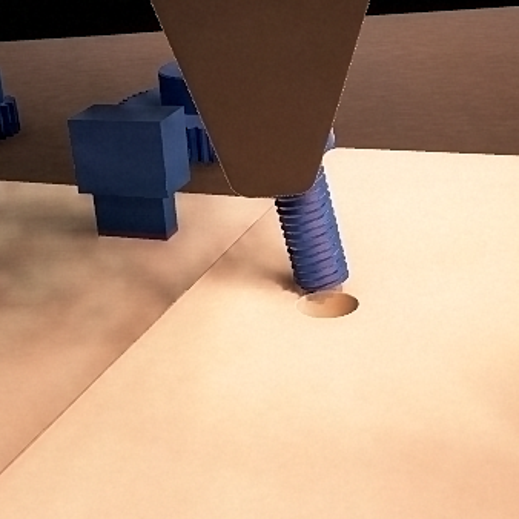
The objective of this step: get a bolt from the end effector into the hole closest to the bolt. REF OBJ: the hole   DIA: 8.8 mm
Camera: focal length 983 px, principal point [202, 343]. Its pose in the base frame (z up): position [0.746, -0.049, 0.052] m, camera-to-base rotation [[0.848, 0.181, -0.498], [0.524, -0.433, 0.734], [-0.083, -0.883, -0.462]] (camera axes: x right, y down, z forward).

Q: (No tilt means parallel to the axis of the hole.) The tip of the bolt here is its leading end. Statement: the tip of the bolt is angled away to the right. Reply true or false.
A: true

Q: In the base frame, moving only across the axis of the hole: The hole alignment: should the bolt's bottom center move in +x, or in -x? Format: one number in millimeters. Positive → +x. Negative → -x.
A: 2.7

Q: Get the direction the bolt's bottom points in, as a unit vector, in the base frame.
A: [0.15, 0.12, -0.98]

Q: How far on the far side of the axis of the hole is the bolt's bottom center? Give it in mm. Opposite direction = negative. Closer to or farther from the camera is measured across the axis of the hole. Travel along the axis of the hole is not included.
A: 5.0

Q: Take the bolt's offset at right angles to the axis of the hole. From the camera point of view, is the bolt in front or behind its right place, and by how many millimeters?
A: Behind, 5.0 mm

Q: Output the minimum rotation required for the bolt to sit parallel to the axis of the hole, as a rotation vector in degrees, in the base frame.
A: [-7, 9, 0]

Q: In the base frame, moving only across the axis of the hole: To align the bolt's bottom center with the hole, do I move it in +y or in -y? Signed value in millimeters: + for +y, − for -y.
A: -4.2

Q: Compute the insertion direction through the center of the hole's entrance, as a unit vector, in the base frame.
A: [0.00, 0.00, -1.00]
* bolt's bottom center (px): [322, 278]
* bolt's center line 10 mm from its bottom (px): [307, 219]
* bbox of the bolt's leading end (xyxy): [296, 265, 349, 292]
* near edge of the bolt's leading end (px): [323, 291]
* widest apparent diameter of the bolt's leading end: 54 px
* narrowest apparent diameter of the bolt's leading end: 24 px
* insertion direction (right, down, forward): [0.08, 0.88, 0.46]
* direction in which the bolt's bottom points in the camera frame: [0.28, 0.84, 0.47]
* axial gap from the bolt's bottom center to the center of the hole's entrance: 1.8 mm
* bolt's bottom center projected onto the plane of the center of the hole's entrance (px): [322, 289]
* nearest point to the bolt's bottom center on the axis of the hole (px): [326, 292]
